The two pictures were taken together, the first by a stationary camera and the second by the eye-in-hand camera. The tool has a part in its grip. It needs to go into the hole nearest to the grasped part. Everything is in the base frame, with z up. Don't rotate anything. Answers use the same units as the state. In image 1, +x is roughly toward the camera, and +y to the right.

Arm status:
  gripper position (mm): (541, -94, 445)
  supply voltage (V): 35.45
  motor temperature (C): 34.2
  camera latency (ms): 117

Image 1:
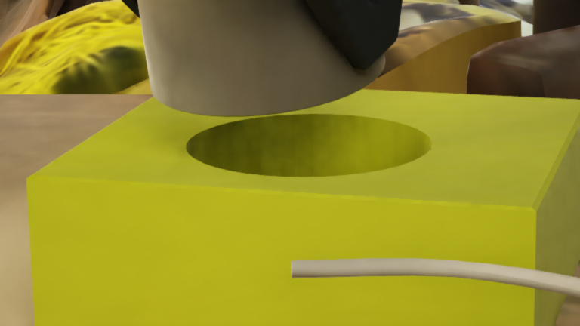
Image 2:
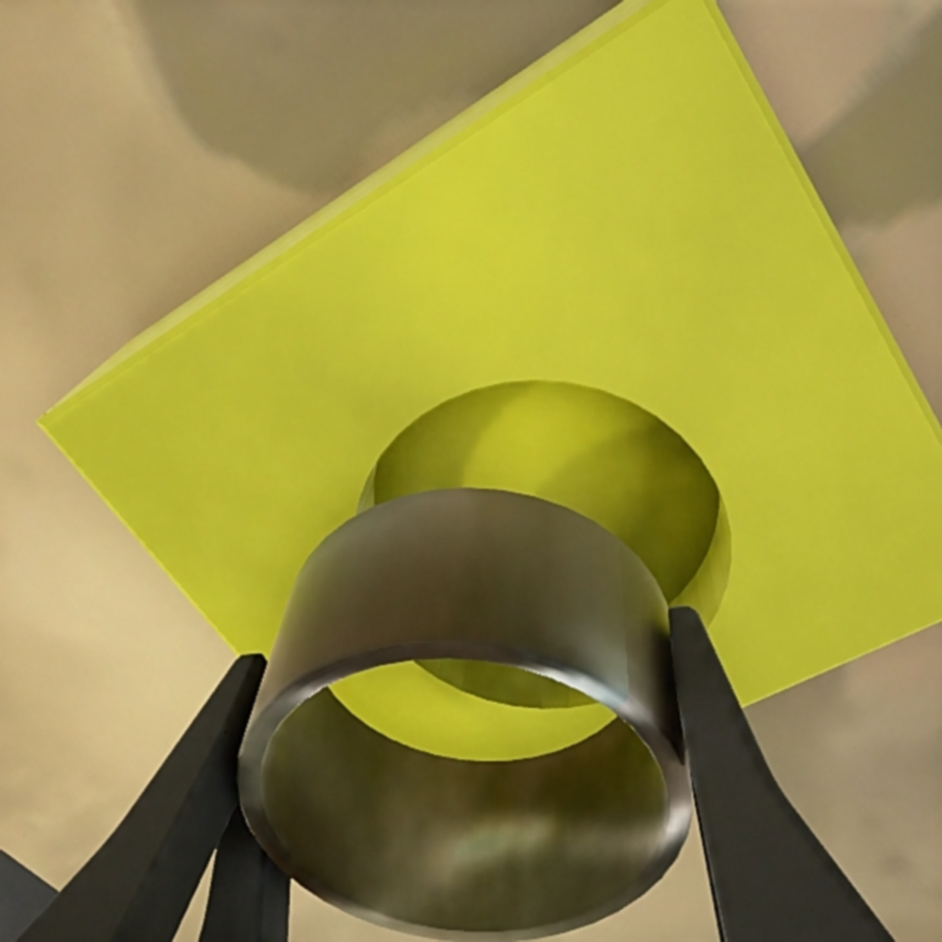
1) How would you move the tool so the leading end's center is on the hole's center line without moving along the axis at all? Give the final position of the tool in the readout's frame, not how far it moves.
(544, -85, 445)
